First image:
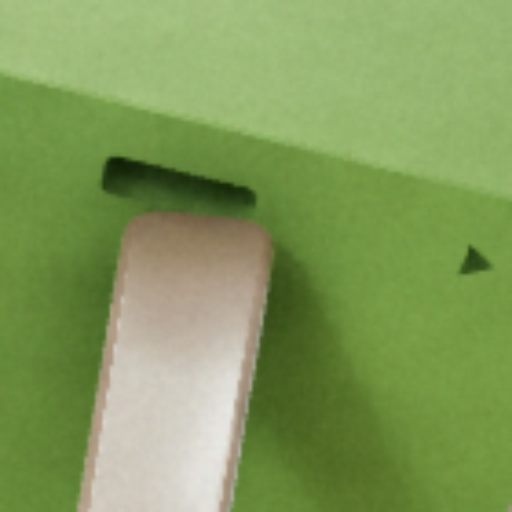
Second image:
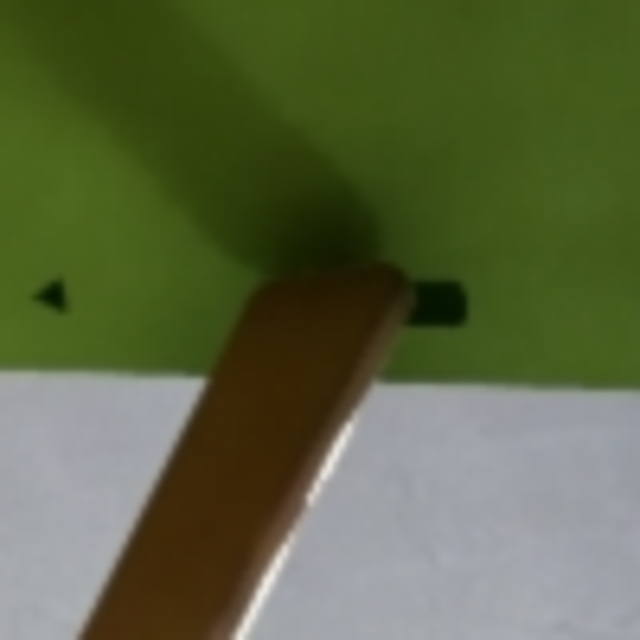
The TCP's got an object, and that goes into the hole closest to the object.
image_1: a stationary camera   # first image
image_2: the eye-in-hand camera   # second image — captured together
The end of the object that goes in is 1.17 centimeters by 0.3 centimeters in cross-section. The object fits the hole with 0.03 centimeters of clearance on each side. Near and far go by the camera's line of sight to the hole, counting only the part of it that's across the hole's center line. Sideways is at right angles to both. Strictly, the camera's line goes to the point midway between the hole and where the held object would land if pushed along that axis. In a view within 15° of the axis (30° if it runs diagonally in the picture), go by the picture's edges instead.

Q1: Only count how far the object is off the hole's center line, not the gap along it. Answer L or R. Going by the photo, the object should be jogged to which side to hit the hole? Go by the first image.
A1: L

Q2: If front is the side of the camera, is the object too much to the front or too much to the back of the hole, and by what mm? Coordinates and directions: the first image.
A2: Too much to the back, 2.2 mm.

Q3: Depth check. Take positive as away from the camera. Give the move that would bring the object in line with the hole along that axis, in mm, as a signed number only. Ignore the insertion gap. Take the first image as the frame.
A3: -2.2

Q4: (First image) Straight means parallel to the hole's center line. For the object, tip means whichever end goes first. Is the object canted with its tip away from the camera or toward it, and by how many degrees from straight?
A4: Tip away from the camera, 2°

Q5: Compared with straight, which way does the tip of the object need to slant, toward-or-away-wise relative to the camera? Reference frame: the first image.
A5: Toward the camera

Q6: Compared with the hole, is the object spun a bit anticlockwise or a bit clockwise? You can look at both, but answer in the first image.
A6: anticlockwise
